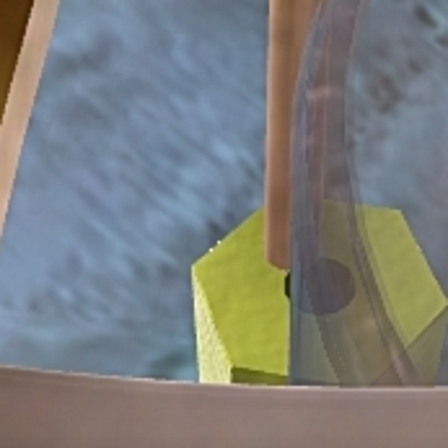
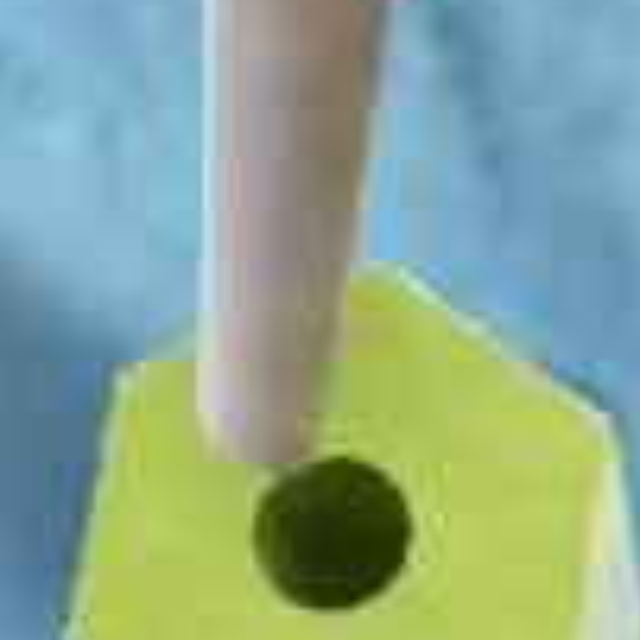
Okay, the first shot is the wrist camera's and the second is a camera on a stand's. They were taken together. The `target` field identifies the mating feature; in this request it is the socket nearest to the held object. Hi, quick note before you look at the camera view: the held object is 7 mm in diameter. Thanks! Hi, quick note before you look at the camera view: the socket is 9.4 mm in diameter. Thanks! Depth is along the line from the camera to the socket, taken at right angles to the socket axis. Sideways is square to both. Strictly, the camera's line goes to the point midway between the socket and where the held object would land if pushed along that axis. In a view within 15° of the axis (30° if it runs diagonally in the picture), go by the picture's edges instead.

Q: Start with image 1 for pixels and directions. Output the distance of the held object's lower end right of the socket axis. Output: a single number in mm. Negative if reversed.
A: -4
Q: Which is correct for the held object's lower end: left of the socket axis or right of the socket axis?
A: left
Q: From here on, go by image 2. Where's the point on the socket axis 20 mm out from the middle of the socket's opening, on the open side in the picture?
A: [265, 421]
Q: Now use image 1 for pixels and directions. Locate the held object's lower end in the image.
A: [292, 255]
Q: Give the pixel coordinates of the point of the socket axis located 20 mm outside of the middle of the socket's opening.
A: [325, 201]
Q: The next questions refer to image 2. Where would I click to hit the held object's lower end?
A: [264, 414]
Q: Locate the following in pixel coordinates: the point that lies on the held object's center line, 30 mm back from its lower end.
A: [285, 180]
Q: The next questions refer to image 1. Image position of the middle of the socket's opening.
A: [320, 286]
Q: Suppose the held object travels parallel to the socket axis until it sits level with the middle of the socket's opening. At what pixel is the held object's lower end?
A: [290, 297]
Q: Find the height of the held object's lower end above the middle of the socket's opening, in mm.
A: 10 mm
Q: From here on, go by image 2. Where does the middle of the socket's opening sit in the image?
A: [331, 533]
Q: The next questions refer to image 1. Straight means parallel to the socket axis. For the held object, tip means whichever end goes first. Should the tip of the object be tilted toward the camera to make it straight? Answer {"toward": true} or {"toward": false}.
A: {"toward": false}
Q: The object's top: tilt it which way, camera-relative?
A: Toward the camera.
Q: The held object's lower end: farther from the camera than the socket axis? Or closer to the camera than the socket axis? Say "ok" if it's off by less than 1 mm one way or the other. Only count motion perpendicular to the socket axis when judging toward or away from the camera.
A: closer
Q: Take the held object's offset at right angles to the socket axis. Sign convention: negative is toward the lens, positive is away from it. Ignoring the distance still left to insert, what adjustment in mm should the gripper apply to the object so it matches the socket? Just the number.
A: 2
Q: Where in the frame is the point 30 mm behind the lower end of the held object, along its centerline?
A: [298, 69]
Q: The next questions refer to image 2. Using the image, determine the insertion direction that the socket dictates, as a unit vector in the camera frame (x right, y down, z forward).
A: [0.23, 0.21, 0.95]
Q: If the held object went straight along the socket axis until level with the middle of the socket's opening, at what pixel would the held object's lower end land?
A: [298, 473]
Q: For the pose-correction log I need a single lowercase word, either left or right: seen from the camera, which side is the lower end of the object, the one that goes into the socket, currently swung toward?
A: left
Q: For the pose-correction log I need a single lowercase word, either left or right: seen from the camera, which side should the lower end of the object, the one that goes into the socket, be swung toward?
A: right
